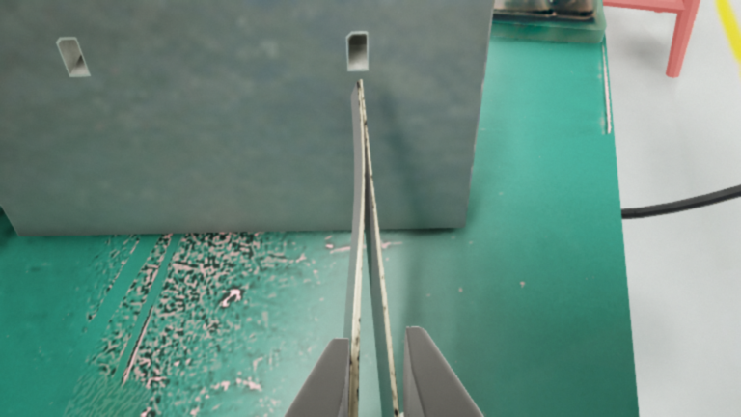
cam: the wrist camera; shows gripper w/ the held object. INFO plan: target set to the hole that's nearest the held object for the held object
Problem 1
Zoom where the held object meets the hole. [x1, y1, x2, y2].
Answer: [240, 0, 480, 240]
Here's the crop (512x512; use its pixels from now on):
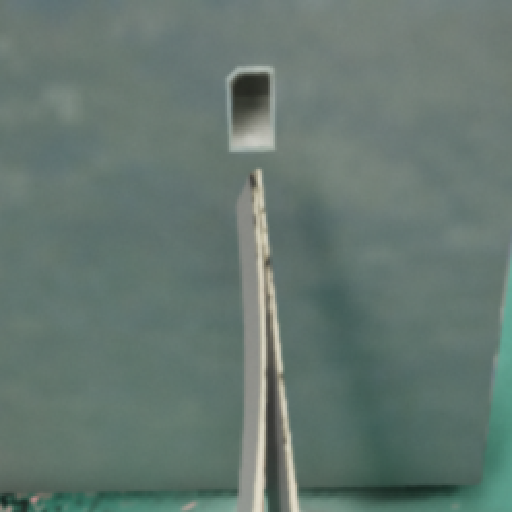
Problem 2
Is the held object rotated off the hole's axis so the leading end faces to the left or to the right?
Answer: left
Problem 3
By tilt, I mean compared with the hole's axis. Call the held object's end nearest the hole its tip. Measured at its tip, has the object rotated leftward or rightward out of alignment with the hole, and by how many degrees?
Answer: Leftward, 2°
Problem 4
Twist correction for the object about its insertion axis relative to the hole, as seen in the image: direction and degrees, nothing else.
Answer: counterclockwise 15°
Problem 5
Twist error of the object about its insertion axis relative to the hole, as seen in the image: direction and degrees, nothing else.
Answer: clockwise 15°
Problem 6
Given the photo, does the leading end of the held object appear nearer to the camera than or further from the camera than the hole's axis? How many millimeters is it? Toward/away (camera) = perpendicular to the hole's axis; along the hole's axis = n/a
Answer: nearer, 1.6 mm
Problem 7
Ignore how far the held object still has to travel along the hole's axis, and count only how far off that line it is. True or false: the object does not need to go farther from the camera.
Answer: False
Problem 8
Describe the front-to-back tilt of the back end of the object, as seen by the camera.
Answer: Leaning away from the camera
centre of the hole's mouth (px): (250, 110)
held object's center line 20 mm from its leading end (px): (254, 360)
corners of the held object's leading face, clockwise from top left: (250, 167), (262, 168), (248, 201), (236, 200)
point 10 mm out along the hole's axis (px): (251, 161)
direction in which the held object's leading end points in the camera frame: [-0.04, -0.92, 0.40]
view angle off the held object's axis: 56 degrees
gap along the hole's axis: 16.6 mm
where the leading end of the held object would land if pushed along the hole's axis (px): (249, 97)
